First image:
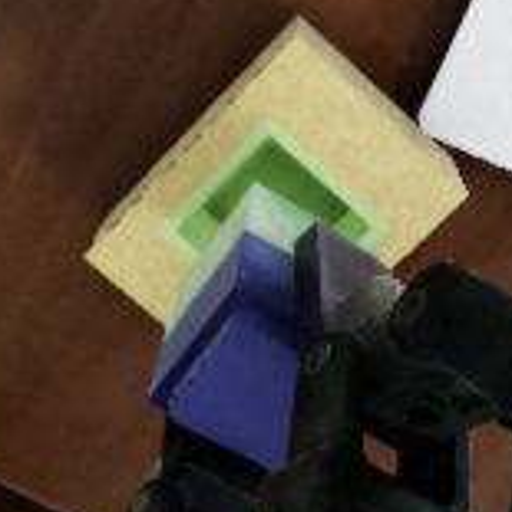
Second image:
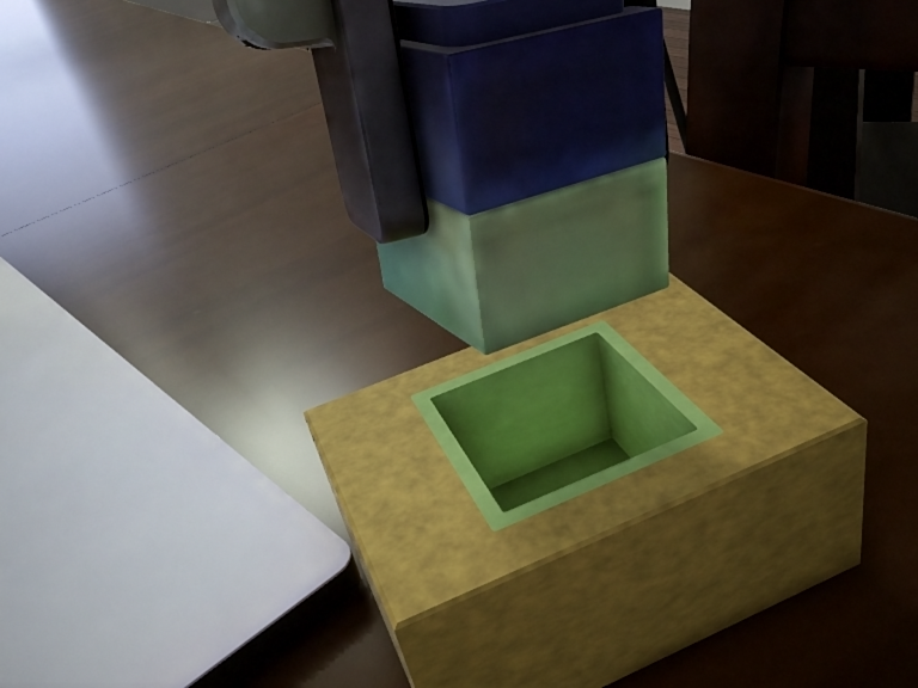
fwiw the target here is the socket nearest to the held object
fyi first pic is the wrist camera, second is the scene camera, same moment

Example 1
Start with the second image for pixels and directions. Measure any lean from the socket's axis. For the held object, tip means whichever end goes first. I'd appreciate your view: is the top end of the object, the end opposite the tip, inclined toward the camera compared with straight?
No
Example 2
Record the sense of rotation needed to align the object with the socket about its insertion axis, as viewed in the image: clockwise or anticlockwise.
clockwise
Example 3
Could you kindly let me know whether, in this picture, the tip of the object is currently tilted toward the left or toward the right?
The tip is tilted toward the left.
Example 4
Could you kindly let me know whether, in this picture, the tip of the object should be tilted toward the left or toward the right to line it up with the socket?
The tip should be tilted toward the right.
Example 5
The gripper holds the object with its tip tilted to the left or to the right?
The tip is tilted to the left.
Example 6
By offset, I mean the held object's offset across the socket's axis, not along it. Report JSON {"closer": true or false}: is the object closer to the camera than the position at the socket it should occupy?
{"closer": false}
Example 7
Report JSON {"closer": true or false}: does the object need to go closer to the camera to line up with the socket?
{"closer": true}
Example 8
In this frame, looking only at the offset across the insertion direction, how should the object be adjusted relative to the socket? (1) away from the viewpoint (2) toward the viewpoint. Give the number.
2
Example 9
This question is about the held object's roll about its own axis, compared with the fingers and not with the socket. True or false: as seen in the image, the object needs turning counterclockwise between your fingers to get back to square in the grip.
False
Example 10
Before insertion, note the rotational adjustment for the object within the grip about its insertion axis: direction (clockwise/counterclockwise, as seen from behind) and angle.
Clockwise, 9.2°
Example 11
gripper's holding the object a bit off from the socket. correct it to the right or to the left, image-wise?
to the right
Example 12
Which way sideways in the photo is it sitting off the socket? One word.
left
